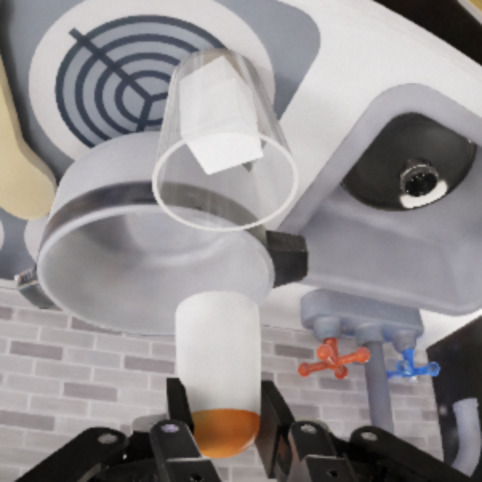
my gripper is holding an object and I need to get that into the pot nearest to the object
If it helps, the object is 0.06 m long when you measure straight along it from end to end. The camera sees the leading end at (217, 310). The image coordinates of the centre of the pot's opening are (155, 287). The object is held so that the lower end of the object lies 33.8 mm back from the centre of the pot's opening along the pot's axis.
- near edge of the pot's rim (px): (147, 213)
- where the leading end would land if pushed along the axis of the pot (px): (214, 244)
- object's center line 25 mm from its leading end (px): (219, 367)
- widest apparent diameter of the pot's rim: 226 px
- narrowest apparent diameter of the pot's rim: 121 px
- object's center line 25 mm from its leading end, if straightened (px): (218, 368)
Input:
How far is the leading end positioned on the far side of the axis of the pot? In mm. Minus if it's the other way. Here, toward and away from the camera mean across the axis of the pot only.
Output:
-38
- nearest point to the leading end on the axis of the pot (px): (152, 346)
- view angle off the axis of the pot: 59°
